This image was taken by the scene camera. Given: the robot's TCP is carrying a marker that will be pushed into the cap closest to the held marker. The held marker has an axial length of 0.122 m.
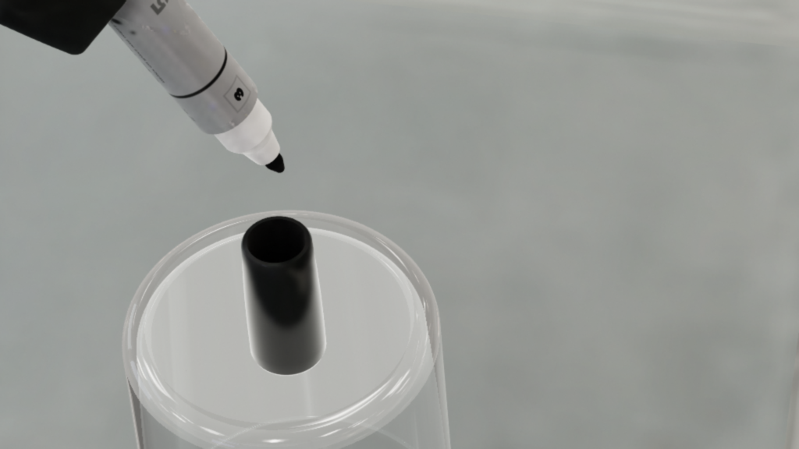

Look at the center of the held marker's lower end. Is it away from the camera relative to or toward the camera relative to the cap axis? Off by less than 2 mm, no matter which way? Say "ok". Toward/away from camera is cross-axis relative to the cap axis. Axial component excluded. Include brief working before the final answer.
Bottom at (281, 170), cap at (276, 240)
Gap along the axis ≈ 13.9 mm
Pushed straight in, it lands at (286, 212)
Its miss has a component of 26.9 px away from the camera
Scale that way ≈ 3.21 px/mm
Offset = 26.9 / 3.21 = 8.4 mm
So: away
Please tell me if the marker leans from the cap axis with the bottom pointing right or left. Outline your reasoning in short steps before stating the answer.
Bottom at (281, 170)
50 mm back along its center line: (164, 32)
If it were straight, that would be at (263, 6)
The difference has a component of 102.3 px left
At about 4.75 px/mm, that's 102.3 / 4.75 = 21.5 mm
Its tail end leans asin(21.5 / 50) = 25° that way, so its bottom points right
So: right
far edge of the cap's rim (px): (274, 219)
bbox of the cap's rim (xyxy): [246, 219, 305, 262]
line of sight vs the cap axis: 43 degrees
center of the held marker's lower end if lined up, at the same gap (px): (271, 198)
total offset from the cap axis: 8.9 mm
